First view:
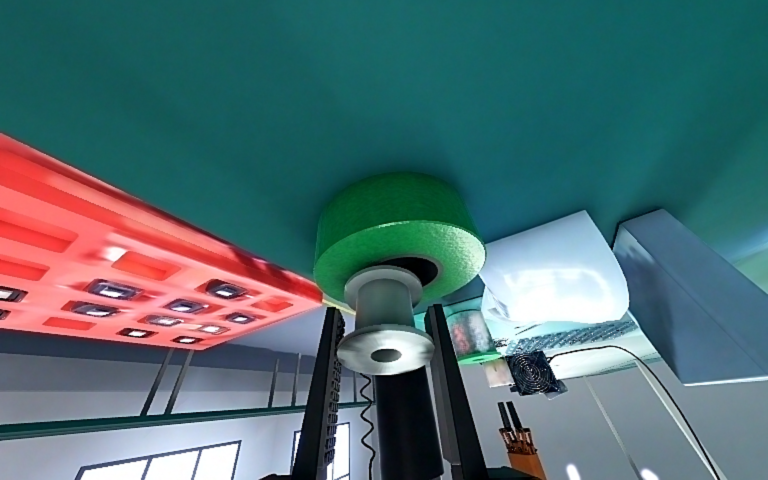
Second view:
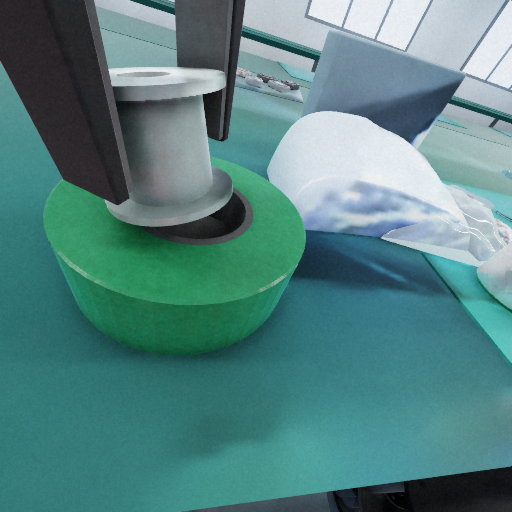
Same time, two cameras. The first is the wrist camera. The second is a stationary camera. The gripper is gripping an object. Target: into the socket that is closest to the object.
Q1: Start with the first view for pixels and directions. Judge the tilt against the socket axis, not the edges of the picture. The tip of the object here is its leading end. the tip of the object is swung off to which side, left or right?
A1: right
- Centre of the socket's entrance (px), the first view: (400, 277)
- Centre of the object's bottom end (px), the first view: (383, 292)
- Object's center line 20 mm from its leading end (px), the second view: (160, 141)
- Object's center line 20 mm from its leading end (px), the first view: (384, 320)

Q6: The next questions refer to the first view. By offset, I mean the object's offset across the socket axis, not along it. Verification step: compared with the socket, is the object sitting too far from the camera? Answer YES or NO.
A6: NO

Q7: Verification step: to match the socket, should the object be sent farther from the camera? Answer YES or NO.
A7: YES
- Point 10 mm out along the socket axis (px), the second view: (195, 184)

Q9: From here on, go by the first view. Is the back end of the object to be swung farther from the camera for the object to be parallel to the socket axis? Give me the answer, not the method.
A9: Yes

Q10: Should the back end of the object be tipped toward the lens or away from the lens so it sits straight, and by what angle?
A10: Away from the lens, 14°
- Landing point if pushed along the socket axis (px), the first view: (381, 277)
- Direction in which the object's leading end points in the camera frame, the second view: [0.00, 0.75, 0.67]
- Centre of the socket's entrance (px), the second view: (194, 203)
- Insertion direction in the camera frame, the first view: [-0.10, -0.79, 0.60]
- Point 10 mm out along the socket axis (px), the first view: (402, 291)

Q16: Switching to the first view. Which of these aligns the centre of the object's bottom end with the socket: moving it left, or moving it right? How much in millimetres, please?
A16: 12.6 mm right

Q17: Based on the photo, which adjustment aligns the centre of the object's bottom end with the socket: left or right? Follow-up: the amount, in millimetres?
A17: 12.6 mm right
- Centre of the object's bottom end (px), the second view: (173, 192)
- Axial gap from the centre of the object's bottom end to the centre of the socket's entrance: 10.6 mm
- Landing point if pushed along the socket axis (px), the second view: (172, 212)

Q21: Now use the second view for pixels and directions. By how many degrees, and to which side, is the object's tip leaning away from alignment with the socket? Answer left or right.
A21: 13 degrees, right

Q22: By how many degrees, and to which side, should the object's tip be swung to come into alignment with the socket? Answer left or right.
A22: 13 degrees, left
